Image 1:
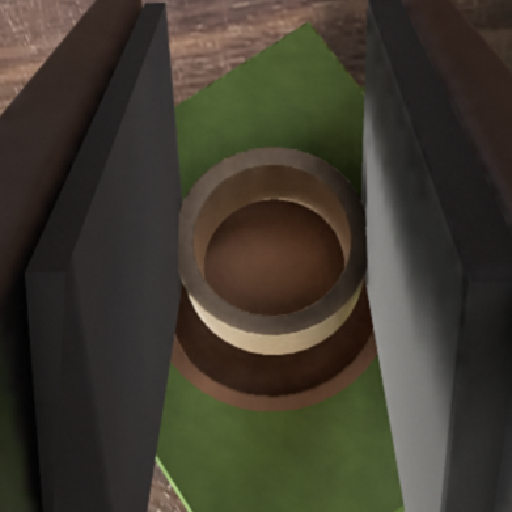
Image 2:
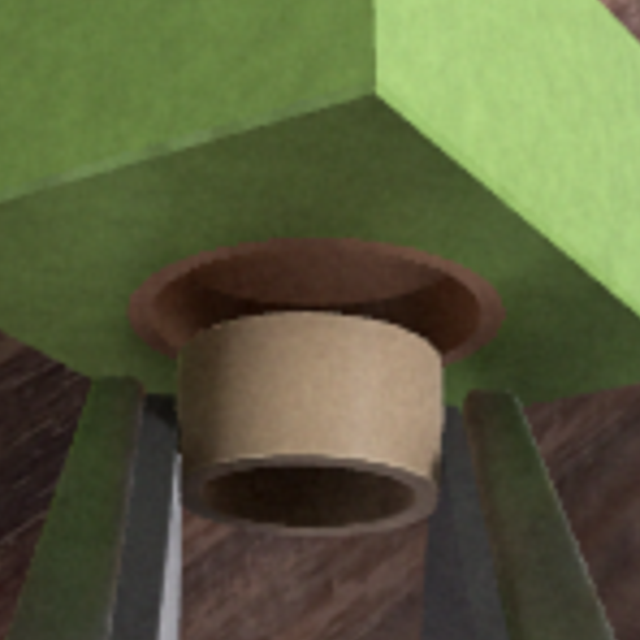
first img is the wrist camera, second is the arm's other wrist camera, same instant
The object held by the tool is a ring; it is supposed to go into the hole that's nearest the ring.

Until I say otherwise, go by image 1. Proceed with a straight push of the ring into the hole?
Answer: Yes. It's lined up and straight, so push it straight in.
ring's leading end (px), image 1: (274, 266)
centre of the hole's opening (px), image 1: (271, 286)
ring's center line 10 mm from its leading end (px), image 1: (272, 241)
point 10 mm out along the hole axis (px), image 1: (268, 265)
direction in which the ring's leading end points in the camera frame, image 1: [0.01, 0.26, 0.97]
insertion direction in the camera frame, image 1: [0.02, 0.23, 0.97]
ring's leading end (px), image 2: (308, 360)
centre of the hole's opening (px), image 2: (314, 317)
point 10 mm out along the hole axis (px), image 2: (315, 440)
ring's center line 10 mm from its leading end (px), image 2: (308, 485)
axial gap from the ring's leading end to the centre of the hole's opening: 2.9 mm
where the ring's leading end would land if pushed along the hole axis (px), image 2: (308, 325)
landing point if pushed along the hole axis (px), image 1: (275, 272)
